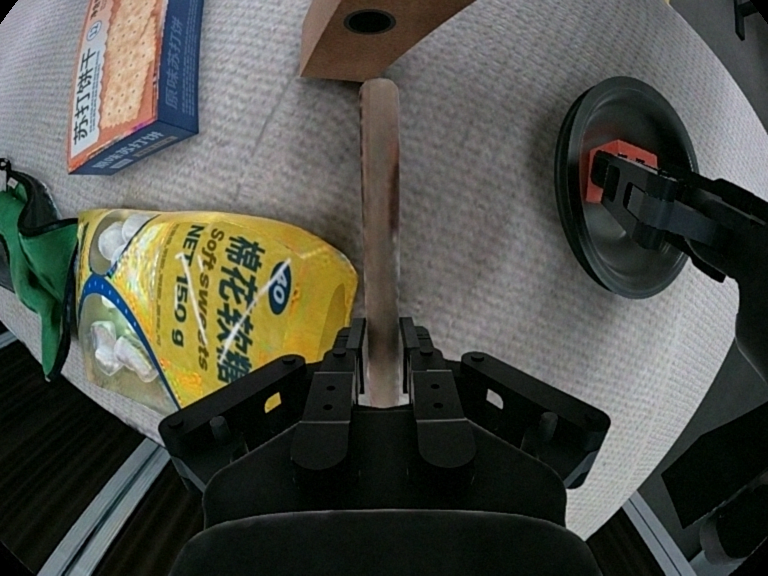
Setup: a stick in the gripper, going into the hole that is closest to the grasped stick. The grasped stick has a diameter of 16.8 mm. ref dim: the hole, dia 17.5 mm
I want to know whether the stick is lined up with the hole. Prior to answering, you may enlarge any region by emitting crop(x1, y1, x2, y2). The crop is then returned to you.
crop(210, 0, 520, 310)
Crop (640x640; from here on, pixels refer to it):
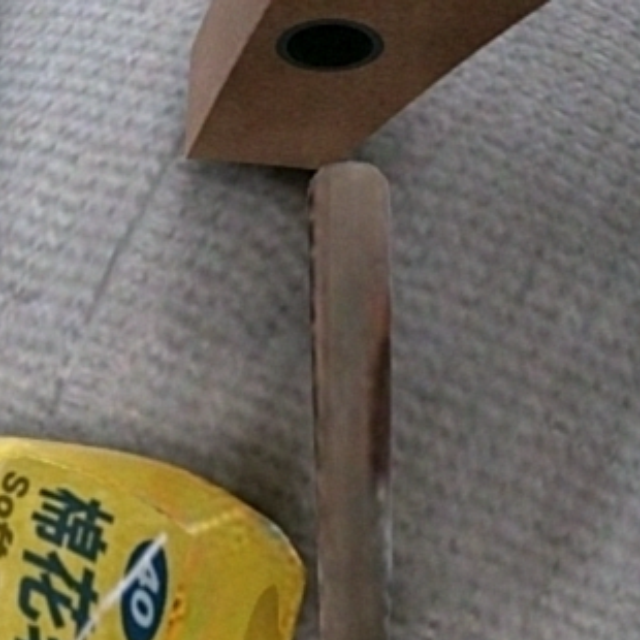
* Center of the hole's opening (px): (329, 46)
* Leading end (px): (348, 169)
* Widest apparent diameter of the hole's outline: 87 px
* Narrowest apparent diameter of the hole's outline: 42 px
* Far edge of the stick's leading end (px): (347, 177)
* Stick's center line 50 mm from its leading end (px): (351, 403)
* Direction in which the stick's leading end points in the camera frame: [-0.01, -0.93, -0.36]
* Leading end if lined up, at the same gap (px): (329, 154)
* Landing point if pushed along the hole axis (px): (347, 65)
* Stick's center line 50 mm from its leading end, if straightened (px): (350, 403)
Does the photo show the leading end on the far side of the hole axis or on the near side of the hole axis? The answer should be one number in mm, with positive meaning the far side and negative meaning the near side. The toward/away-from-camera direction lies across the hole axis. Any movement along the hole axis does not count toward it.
8.2
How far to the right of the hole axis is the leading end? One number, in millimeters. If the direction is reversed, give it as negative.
3.6
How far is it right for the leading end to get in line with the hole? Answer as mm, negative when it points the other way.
-3.6
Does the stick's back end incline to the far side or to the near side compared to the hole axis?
Far side
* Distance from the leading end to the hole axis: 9.0 mm
